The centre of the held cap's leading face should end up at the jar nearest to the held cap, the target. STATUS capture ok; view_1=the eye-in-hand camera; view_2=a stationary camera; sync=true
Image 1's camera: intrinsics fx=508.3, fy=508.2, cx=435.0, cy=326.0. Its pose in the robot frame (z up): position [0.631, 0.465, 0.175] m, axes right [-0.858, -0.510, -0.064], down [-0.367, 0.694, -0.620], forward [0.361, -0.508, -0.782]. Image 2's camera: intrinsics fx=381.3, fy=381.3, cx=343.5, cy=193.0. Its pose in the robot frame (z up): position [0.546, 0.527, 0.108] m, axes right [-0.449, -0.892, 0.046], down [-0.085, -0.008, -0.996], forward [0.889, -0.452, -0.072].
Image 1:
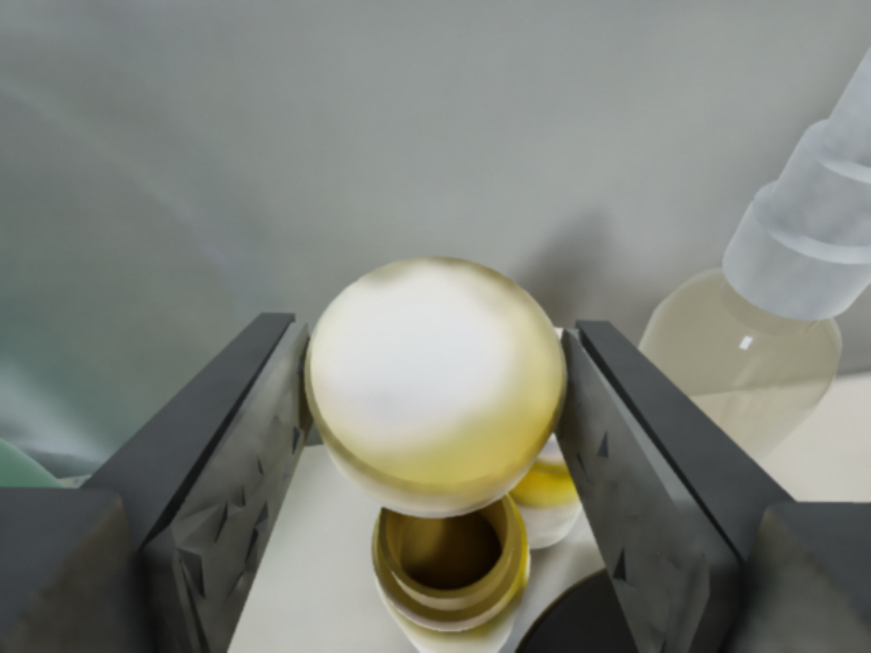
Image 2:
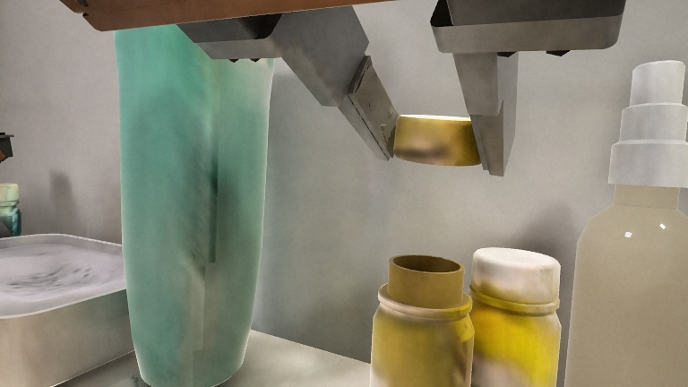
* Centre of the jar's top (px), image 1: (446, 523)
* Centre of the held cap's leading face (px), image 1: (433, 401)
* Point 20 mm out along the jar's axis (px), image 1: (440, 483)
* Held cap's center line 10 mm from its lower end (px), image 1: (435, 371)
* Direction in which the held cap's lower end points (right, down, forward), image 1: [-0.03, 0.49, 0.87]
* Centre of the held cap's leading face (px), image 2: (437, 158)
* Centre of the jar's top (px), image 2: (426, 263)
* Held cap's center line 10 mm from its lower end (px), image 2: (440, 130)
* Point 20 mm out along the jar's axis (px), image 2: (429, 207)
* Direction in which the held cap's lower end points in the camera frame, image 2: [-0.04, 0.97, 0.25]
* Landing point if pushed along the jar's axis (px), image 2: (431, 260)
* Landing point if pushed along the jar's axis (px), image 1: (445, 495)
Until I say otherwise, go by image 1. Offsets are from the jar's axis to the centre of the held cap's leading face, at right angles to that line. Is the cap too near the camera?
No
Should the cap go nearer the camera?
Yes
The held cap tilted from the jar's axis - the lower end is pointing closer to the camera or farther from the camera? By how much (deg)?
9 degrees farther
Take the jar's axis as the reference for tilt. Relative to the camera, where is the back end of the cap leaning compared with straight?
Toward the camera
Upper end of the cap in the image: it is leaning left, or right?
right
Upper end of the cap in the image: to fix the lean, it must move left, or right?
left
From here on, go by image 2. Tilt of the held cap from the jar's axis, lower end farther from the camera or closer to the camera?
Farther
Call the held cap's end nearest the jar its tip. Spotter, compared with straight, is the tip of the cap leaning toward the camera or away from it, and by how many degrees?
Away from the camera, 10°
